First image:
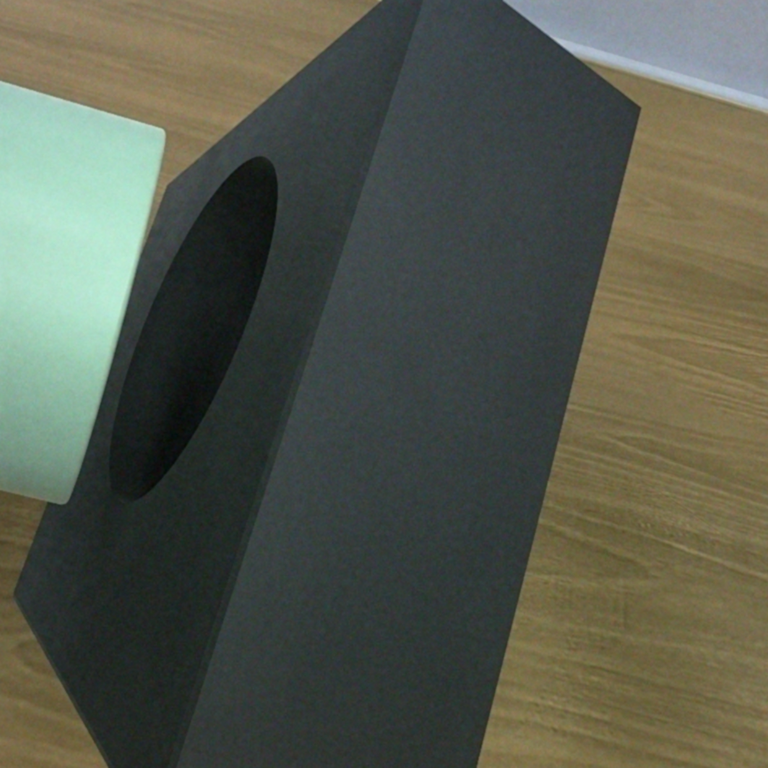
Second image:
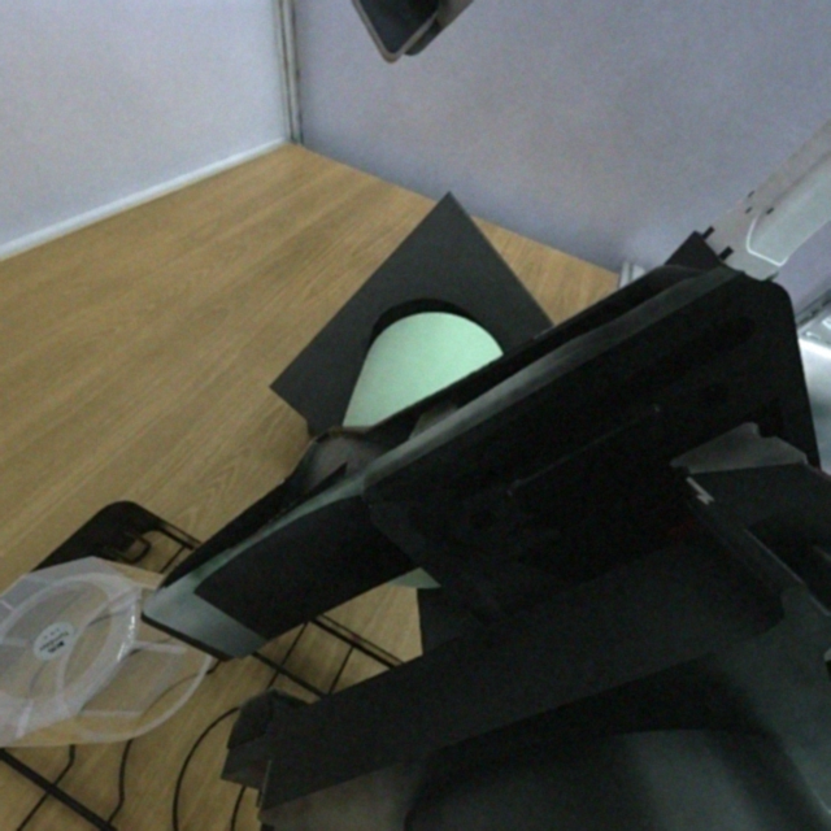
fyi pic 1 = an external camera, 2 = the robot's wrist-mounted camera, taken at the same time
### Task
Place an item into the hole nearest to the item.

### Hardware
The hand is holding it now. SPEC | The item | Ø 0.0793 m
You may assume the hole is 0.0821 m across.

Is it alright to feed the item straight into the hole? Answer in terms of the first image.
No. Tilt the item's back end 7° up in the image and 7° closer to the camera, pivoting on its leading end. Move the item 4.0 mm up in the image and 5.1 mm farther from the camera. Then push it straight in.
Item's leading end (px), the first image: [114, 316]
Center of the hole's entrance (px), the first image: [184, 324]
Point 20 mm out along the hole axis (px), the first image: [96, 288]
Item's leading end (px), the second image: [434, 380]
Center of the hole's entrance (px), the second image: [425, 369]
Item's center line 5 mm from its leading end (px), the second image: [433, 385]
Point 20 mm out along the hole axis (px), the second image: [422, 382]
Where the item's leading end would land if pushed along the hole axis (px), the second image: [435, 370]
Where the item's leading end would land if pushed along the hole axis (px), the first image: [183, 343]
